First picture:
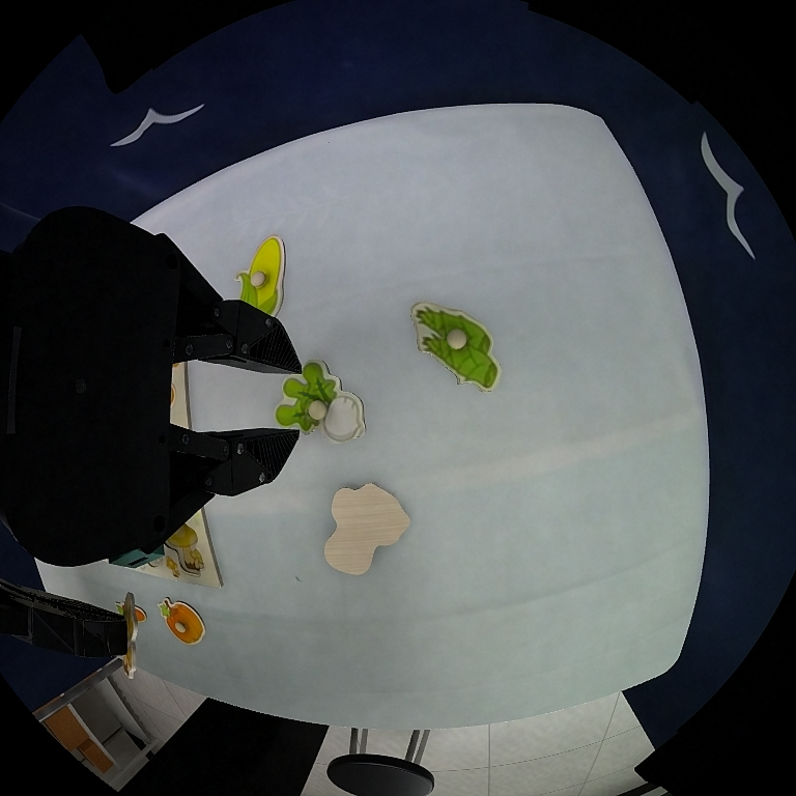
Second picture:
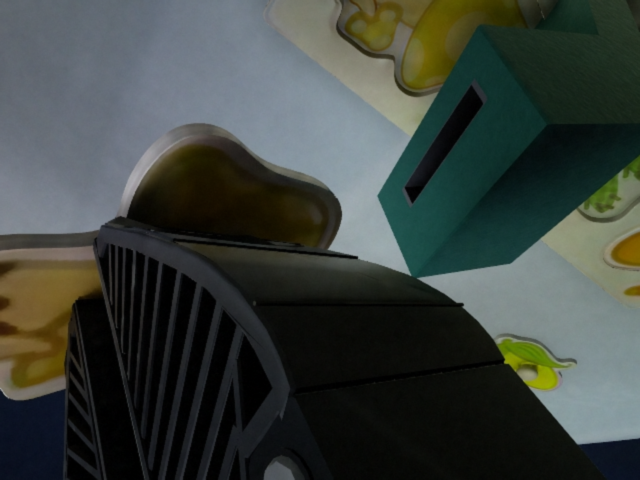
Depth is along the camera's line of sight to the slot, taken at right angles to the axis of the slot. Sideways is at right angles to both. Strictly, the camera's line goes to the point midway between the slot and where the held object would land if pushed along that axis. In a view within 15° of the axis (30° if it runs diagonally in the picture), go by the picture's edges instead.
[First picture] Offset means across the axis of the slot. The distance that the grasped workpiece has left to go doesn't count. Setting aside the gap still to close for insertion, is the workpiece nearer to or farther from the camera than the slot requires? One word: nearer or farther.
nearer

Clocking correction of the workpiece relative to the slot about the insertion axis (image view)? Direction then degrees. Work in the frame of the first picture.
CW 12 deg

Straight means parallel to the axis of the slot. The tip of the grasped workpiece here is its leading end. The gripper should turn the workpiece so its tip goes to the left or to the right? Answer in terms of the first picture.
So the tip goes to the left.

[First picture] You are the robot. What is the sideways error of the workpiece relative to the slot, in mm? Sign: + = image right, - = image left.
-10 mm

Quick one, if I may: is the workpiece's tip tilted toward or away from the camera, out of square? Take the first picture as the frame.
Away

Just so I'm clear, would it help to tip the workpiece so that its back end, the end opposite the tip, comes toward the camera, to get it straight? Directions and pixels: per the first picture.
No

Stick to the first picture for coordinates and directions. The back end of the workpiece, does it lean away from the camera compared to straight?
No
